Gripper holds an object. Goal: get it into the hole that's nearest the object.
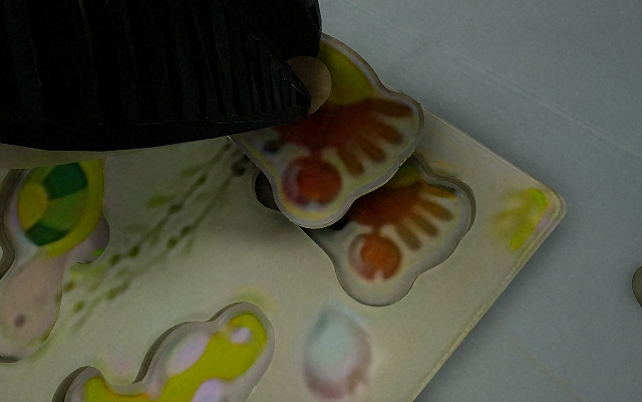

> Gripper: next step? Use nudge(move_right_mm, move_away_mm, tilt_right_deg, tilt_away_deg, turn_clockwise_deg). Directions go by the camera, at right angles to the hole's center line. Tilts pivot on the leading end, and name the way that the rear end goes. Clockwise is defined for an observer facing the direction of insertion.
nudge(11.2, -18.8, -1, 10, -1)

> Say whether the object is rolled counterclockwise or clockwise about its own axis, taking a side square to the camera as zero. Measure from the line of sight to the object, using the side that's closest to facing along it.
Counterclockwise
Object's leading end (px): (300, 112)
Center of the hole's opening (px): (355, 190)
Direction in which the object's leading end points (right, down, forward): [0.08, 0.21, 0.98]
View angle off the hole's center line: 23.8 degrees
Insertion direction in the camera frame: [0.12, 0.37, 0.92]

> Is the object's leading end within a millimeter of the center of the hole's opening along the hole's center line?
No
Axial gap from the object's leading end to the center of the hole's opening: 14.9 mm
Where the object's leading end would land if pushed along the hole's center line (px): (309, 143)
